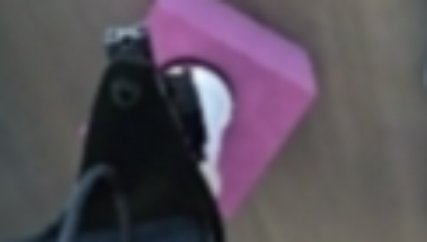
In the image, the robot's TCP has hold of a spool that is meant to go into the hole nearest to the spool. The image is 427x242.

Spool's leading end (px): x=190, y=103
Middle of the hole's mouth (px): x=189, y=99
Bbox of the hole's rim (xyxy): [145, 57, 234, 140]
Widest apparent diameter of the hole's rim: 90 px
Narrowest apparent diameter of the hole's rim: 82 px
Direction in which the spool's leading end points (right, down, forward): [0.11, -0.32, 0.94]
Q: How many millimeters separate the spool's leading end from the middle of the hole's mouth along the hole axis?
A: Unclear at this size: roughly 0 to 7 mm. A closer look would help.
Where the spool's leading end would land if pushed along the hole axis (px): x=191, y=100
